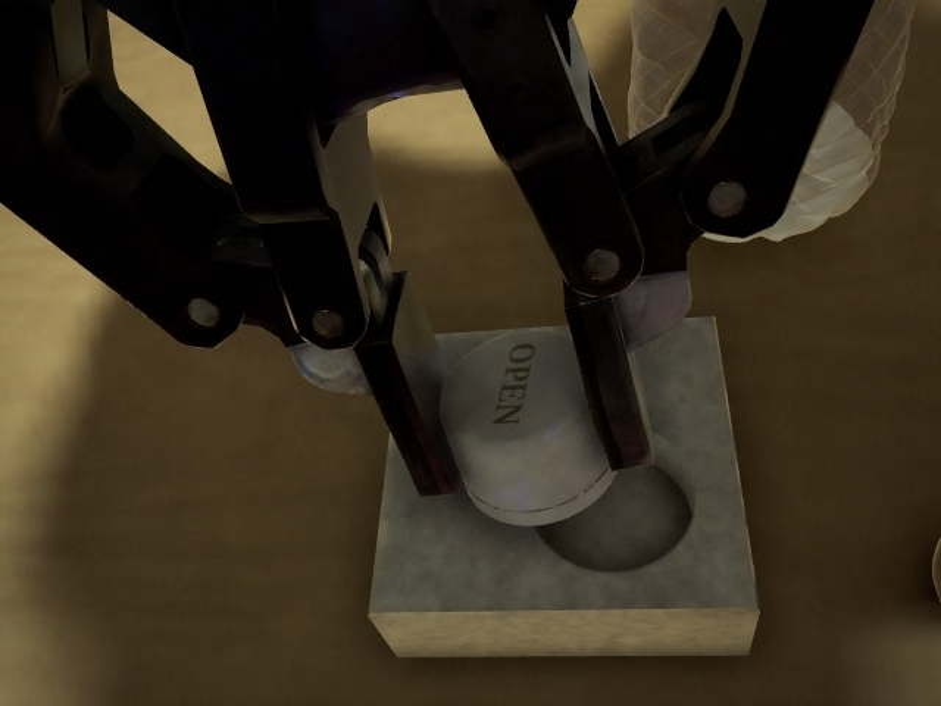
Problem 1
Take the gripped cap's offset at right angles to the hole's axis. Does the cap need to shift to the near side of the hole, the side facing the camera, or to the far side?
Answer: near
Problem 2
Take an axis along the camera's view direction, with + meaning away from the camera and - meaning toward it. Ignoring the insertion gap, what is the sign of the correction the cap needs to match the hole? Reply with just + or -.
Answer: -
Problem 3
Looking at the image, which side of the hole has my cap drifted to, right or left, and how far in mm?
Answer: Left, 12.1 mm
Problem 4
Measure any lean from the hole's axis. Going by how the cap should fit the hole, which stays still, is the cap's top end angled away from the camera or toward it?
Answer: The top end is angled 12 degrees away from the camera.
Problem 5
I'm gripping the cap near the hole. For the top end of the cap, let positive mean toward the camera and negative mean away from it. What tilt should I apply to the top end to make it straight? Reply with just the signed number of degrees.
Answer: 12
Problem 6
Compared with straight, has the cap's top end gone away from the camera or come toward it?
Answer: Away
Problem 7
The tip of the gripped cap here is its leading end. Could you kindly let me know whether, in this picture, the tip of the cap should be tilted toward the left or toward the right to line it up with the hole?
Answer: The tip should be tilted toward the left.
